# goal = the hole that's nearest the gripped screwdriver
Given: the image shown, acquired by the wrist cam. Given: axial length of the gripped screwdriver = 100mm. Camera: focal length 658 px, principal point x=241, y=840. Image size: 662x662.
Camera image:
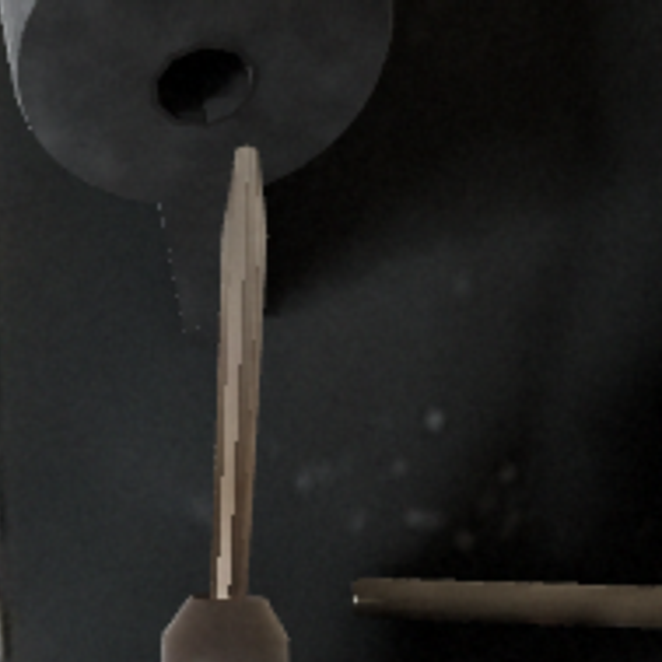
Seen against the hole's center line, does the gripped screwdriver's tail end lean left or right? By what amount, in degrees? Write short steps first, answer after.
Leading end at x=247, y=144
30 mm back along its center line: x=232, y=535
If it were straight, that would be at x=286, y=530
The difference has a component of 55.0 px left
At about 9.87 px/mm, that's 55.0 / 9.87 = 5.6 mm
Its tail end leans asin(5.6 / 30) = 11° that way, so its leading end points right
Answer: 11° left
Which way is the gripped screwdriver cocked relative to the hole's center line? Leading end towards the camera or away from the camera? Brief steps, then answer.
If it were straight, the gripped screwdriver would be seen about 62° from end-on
It's seen about 70° from end-on
Its tail end leans 70 - 62 = 8° away from the camera, so its leading end points towards the camera
Answer: Towards
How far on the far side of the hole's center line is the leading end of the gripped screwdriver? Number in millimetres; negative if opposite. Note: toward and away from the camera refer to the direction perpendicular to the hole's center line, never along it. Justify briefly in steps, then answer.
Leading end at x=247, y=144, hole at x=204, y=87
Gap along the axis ≈ 3.2 mm
Pushed straight in, it lands at x=242, y=96
Its miss has a component of 16.6 px away from the camera
Scale that way ≈ 9.4 px/mm
Offset = 16.6 / 9.4 = 1.8 mm
Answer: 1.8
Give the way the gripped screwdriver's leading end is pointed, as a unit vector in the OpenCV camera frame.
[0.05, -0.89, -0.45]
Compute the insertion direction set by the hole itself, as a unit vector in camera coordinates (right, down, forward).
[-0.13, -0.94, -0.30]
